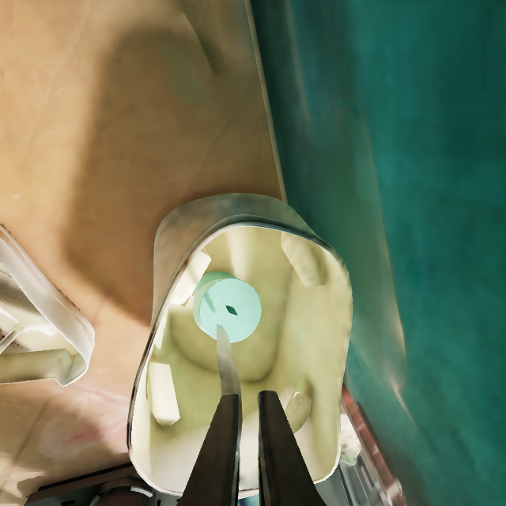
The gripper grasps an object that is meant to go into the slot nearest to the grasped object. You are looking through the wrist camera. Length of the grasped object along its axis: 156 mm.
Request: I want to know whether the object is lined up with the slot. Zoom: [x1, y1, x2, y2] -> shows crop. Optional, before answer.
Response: [160, 280, 260, 380]
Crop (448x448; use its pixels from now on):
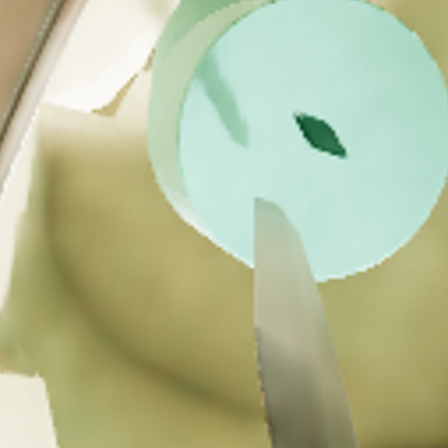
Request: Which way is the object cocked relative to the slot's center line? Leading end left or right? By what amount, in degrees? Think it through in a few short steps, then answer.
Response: Leading end at (275, 210)
50 mm back along its center line: (283, 278)
If it were straight, that would be at (367, 255)
The difference has a component of 81.4 px left
At about 8.05 px/mm, that's 81.4 / 8.05 = 10.1 mm
Its rear end leans asin(10.1 / 50) = 12° that way, so its leading end points right
Answer: 12 deg right
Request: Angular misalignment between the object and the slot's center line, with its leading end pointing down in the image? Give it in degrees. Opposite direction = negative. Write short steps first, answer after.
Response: Leading end at (275, 210)
50 mm back along its center line: (283, 278)
If it were straight, that would be at (367, 255)
The difference has a component of 19.9 px down in the image
At about 8.49 px/mm, that's 19.9 / 8.49 = 2.3 mm
Its rear end leans asin(2.3 / 50) = 3° that way, so its leading end points up in the image
Answer: -3
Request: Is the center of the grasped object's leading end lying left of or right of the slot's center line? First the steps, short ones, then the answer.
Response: Leading end at (275, 210), slot at (319, 134)
Gap along the axis ≈ 6.3 mm
Pushed straight in, it lands at (266, 205)
Its miss has a component of 53.0 px left
Scale that way ≈ 6.15 px/mm
Offset = 53.0 / 6.15 = 8.6 mm
Answer: left
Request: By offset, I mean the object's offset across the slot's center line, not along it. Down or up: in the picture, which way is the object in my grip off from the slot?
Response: down
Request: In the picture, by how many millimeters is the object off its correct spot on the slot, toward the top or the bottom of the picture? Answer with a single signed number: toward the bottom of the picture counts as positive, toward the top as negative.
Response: +10.9 mm
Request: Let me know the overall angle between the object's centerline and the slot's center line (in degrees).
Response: 12
